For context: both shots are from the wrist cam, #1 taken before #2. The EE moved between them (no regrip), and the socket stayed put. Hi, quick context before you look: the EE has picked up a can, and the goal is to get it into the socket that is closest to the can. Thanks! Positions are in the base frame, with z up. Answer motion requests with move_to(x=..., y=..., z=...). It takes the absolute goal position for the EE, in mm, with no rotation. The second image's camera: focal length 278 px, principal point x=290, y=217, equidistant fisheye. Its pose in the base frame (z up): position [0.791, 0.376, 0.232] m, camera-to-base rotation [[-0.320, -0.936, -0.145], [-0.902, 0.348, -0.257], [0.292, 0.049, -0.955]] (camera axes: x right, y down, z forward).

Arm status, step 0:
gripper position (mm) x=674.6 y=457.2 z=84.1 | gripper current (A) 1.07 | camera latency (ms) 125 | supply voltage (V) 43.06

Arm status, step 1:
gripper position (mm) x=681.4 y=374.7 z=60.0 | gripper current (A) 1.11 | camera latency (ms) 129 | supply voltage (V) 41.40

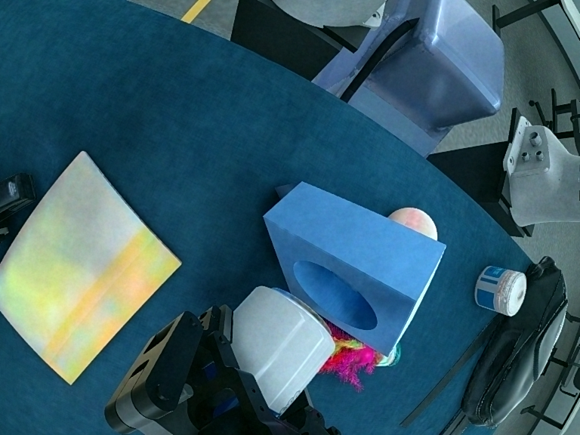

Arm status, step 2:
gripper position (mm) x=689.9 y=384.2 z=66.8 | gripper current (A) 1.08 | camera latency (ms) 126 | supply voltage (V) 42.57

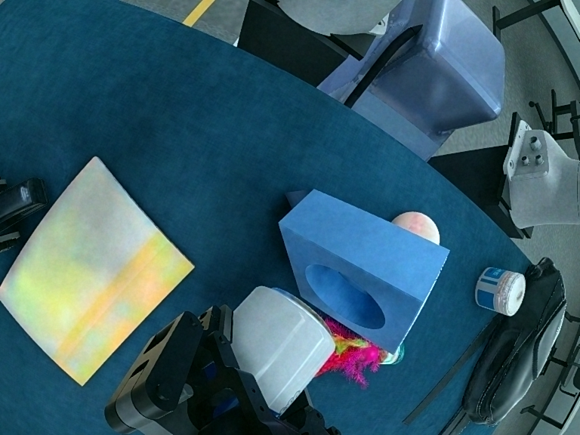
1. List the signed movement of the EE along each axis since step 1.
x=8.5 y=9.5 z=6.8
